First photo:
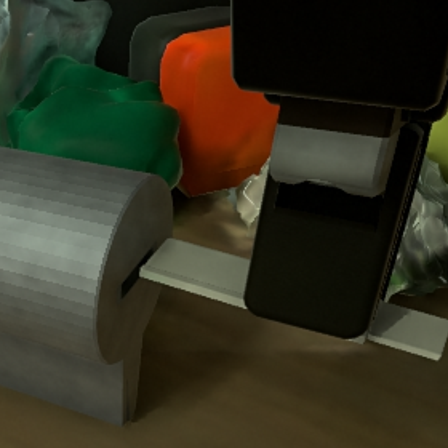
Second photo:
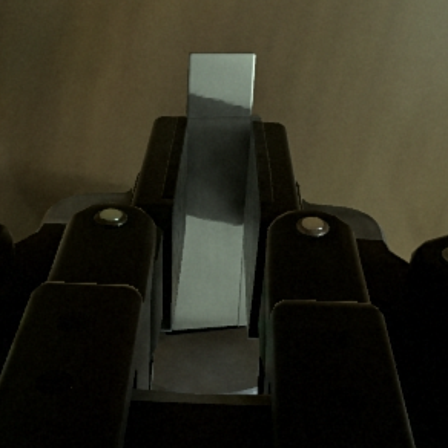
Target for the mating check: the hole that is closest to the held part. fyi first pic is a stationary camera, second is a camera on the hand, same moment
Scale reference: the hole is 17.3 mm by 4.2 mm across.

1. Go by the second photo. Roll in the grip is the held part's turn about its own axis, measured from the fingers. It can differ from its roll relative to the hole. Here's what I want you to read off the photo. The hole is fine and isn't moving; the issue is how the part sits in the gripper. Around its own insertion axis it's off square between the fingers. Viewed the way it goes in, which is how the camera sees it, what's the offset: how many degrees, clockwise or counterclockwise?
13 degrees counterclockwise
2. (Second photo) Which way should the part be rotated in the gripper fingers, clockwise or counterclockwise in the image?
Clockwise
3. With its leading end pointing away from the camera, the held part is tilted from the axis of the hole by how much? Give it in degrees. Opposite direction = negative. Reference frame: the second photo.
-3
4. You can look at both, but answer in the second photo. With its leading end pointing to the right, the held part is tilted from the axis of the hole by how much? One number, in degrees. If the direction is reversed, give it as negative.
0
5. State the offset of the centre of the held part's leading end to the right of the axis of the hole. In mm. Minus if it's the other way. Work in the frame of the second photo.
0.3
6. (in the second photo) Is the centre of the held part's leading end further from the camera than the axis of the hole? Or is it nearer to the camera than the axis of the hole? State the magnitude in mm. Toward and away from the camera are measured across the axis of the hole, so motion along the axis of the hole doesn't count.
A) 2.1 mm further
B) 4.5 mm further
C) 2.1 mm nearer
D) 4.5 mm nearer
D
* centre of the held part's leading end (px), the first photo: [154, 256]
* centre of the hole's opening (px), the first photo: [137, 272]
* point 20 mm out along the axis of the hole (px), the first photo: [230, 294]
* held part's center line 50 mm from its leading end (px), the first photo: [412, 330]
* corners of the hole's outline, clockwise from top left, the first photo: [153, 244], [152, 260], [120, 301], [121, 284]
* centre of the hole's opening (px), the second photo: [206, 325]
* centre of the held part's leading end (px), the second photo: [208, 325]
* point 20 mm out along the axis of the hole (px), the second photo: [210, 238]
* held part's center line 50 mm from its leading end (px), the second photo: [221, 82]
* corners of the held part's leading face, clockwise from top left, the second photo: [168, 325], [244, 319], [247, 325], [170, 331]
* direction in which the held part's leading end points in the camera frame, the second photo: [-0.06, 0.96, 0.27]
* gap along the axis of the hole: 3.2 mm
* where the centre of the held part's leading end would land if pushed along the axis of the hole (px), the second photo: [207, 339]
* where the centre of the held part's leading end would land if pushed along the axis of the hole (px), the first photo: [139, 252]
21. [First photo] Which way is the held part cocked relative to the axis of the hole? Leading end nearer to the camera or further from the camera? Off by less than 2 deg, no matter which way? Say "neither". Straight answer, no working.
neither
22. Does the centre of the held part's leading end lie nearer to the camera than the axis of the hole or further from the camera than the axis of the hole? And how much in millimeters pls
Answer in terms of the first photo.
nearer, 1.9 mm
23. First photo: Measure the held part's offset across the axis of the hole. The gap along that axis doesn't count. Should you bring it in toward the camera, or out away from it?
Out away from it
